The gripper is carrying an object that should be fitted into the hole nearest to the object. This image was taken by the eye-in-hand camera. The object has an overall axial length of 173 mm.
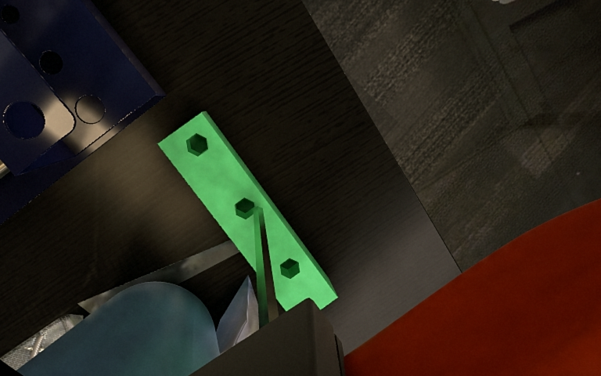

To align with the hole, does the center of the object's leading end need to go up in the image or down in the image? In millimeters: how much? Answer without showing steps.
1.2 mm up
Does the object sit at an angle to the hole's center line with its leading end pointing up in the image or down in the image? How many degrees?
2.4° down
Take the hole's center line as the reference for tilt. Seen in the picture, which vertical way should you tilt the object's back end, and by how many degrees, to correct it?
Down, 2.4°
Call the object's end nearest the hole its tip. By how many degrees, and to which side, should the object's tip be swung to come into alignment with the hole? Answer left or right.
1.5 degrees, right
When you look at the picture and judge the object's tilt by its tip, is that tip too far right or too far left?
The tip is too far left.
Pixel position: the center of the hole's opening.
x=245, y=208
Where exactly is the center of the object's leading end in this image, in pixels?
x=258, y=211
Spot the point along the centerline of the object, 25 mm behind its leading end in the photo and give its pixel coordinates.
x=262, y=222
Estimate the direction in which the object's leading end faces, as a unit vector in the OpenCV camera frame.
[-0.14, -0.12, 0.98]
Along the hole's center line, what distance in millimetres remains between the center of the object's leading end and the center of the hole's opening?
Unclear from nearly end-on: probably 0 to 10 mm. A look from the side would help.
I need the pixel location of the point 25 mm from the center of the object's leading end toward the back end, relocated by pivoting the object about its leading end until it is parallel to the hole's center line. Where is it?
x=260, y=225
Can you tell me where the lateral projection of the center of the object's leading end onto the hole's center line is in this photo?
x=245, y=208
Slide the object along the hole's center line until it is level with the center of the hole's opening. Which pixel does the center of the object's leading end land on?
x=258, y=211
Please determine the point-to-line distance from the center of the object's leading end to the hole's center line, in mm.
5.6
